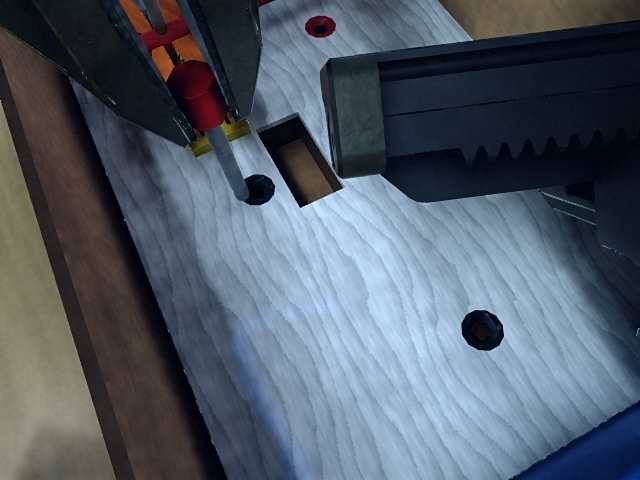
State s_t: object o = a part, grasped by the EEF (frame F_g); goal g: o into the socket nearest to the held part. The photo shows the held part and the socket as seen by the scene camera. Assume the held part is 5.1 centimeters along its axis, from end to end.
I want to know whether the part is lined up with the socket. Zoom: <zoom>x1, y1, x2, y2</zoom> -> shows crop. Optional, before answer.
<zoom>190, 110, 320, 240</zoom>
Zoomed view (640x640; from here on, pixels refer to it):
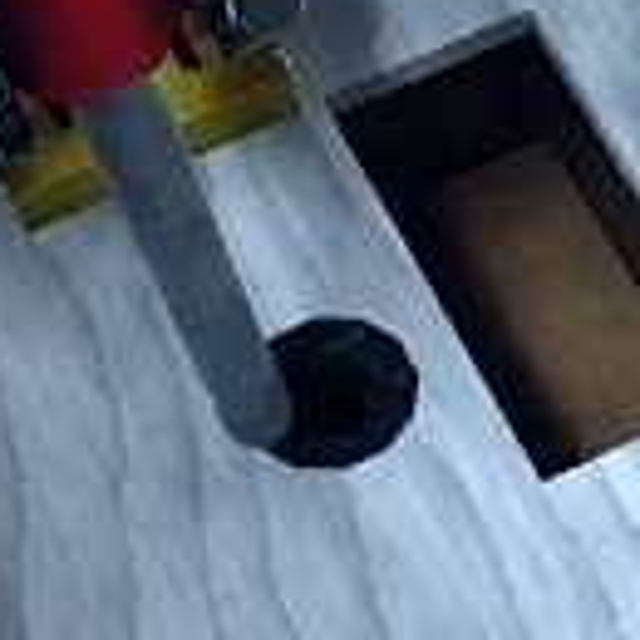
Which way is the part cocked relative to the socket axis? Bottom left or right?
Right
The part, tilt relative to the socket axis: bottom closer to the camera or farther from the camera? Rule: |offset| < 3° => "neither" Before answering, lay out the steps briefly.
Bottom at (266, 435)
30 mm back along its center line: (137, 145)
If it were straight, that would be at (158, 100)
The difference has a component of 36.3 px closer to the camera
At about 17.76 px/mm, that's 36.3 / 17.76 = 2.0 mm
Its tail end leans asin(2.0 / 30) = 4° that way, so its bottom points farther from the camera
So: Farther
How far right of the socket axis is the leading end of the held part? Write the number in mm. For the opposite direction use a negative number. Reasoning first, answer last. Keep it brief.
Bottom at (266, 435), socket at (329, 392)
Gap along the axis ≈ 0.8 mm
Pushed straight in, it lands at (268, 442)
Its miss has a component of 72.8 px left
Scale that way ≈ 17.88 px/mm
Offset = 72.8 / 17.88 = 4.1 mm
So: -4.1
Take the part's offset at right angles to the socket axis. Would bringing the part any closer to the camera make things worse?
Yes
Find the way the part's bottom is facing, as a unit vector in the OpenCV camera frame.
[0.06, 0.36, 0.93]
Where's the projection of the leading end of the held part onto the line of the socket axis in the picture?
(327, 384)
